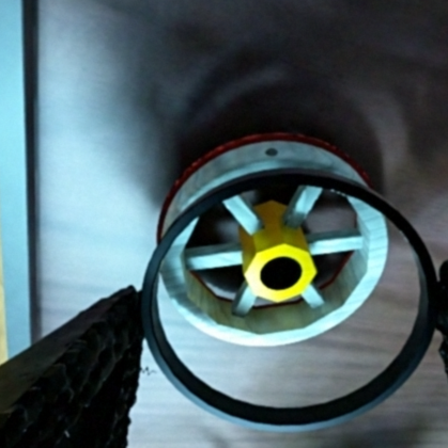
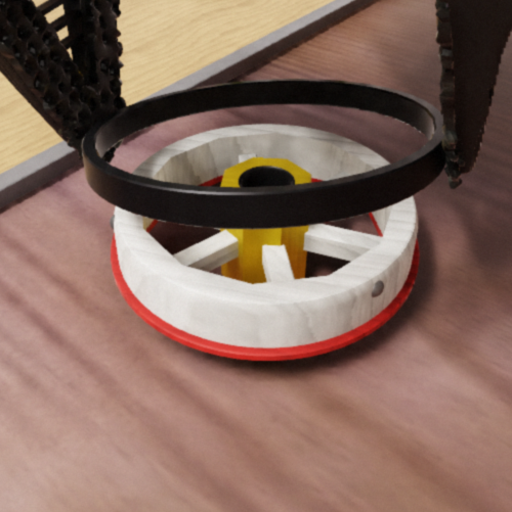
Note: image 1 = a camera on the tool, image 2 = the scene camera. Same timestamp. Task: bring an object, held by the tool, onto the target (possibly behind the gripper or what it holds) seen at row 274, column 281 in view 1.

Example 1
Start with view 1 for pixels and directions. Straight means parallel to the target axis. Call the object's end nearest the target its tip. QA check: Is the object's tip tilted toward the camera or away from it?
The tip is tilted 11° away from the camera.

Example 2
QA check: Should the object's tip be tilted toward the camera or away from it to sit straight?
The tip should be tilted 11° toward the camera.

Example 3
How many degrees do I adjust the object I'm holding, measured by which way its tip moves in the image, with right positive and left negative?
-5°

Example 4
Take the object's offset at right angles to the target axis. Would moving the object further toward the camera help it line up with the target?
Yes

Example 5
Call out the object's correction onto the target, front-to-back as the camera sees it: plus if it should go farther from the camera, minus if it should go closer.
-2.2 mm
